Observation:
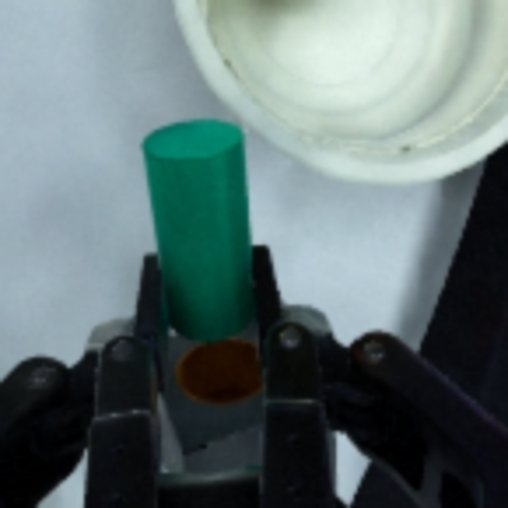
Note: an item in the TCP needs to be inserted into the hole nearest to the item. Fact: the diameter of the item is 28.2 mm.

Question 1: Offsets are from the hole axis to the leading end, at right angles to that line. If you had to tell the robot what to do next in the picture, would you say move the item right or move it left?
I'd say move it right.
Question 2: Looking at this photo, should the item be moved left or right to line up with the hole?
It should be moved right.
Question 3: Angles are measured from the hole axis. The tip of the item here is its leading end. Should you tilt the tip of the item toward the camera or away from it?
toward
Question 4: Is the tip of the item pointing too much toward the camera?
No
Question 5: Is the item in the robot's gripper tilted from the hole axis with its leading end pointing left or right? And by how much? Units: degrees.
Right, 1°
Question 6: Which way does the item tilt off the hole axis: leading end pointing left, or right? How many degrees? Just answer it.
Right, 1°
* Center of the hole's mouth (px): (223, 368)
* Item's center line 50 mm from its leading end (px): (196, 168)
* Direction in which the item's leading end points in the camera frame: [0.08, 0.92, 0.37]
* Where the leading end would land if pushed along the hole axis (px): (216, 364)
